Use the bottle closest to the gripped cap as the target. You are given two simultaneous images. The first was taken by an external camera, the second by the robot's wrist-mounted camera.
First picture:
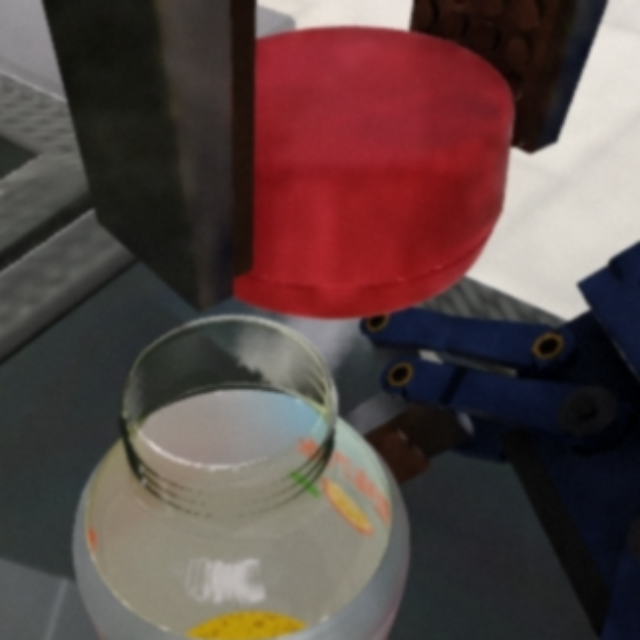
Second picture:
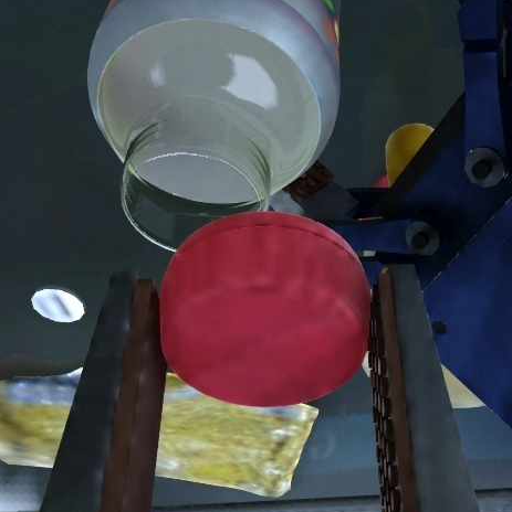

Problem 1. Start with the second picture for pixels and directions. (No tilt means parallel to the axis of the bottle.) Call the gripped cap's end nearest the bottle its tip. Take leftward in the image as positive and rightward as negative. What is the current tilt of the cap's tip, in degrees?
3°

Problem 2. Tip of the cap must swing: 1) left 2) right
2

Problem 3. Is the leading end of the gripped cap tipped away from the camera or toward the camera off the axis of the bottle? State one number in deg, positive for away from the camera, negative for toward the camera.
3

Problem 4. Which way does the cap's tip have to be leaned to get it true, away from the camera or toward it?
Toward
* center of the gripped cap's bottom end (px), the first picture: (328, 231)
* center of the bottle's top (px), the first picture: (224, 387)
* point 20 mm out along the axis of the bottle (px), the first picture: (214, 275)
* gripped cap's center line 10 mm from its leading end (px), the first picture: (334, 156)
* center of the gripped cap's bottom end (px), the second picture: (265, 279)
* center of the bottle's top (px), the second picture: (192, 207)
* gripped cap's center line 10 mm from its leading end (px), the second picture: (265, 319)
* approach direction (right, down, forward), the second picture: [0.07, -0.78, 0.62]
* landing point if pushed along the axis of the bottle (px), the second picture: (272, 213)
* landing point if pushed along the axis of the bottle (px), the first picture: (323, 337)

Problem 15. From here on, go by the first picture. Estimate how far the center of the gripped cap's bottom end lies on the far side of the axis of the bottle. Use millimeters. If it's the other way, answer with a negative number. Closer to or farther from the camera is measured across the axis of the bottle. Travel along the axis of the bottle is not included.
9.2
